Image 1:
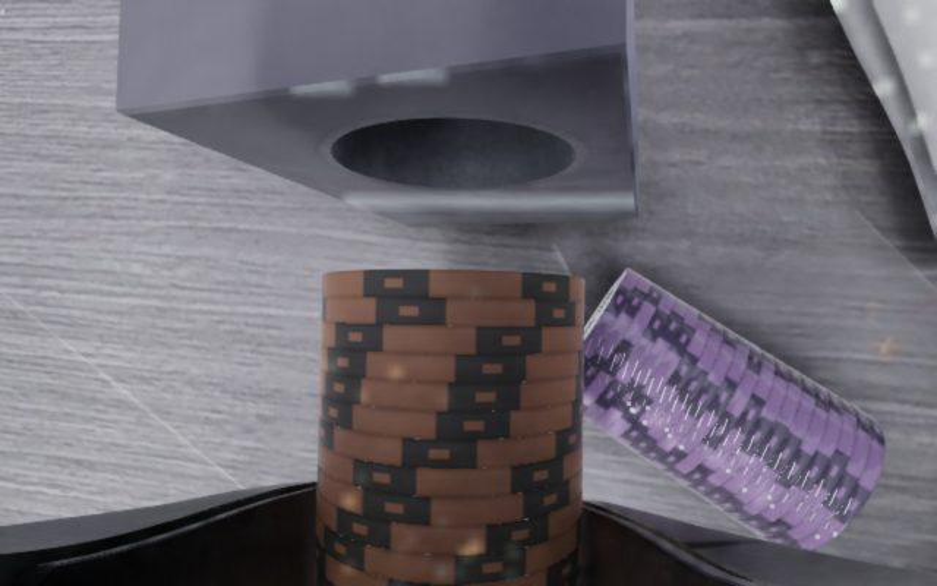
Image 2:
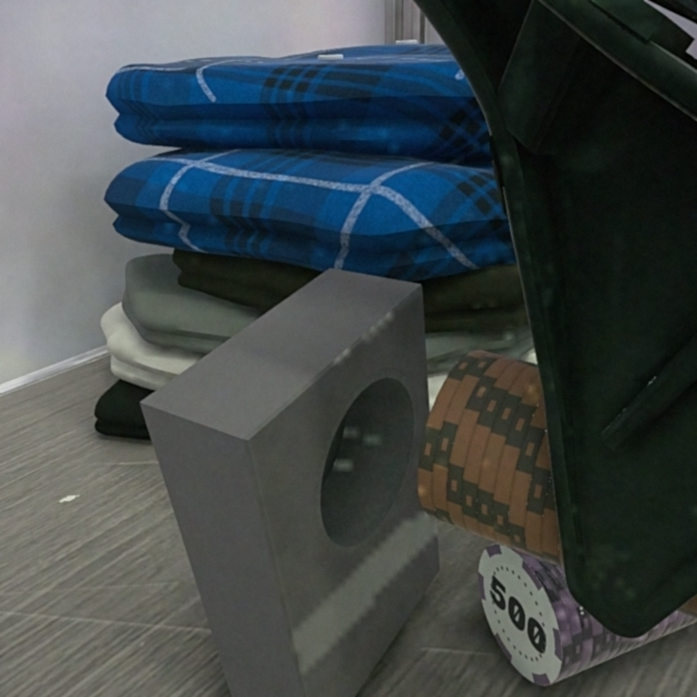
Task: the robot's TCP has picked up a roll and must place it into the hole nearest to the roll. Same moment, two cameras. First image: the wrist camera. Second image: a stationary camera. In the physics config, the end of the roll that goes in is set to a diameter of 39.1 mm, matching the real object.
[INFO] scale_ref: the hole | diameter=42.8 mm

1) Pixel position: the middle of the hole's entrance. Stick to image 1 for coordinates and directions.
[453, 160]
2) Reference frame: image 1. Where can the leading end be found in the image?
[454, 278]
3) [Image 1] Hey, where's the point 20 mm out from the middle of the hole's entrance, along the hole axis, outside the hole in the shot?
[452, 272]
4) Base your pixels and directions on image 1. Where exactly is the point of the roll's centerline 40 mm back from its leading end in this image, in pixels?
[448, 543]
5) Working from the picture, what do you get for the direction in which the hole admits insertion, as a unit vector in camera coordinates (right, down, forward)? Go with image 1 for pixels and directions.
[0.01, -1.00, 0.04]
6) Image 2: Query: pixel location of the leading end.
[459, 434]
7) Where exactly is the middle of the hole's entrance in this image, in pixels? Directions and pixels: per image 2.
[371, 462]
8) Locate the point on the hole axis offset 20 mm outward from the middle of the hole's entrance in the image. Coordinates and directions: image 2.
[444, 486]
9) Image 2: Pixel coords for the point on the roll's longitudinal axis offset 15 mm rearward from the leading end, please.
[522, 453]
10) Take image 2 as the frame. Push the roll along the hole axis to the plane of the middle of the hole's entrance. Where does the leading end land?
[376, 410]
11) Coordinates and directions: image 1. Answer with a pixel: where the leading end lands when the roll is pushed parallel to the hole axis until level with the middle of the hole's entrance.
[456, 135]
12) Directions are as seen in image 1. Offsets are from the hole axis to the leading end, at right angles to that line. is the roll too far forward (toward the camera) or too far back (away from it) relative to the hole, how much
too far forward, 14 mm
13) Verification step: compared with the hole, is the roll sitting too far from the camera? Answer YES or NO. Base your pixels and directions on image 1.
NO
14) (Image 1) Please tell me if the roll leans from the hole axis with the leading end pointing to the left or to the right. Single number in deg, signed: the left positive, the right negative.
-0.5
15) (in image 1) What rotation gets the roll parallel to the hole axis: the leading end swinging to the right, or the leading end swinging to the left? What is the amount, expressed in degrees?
Left, 0.5 degrees
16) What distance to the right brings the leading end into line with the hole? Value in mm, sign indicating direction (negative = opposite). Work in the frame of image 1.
0
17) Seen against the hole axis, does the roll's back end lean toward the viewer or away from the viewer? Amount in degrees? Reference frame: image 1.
Away, 0.8 degrees
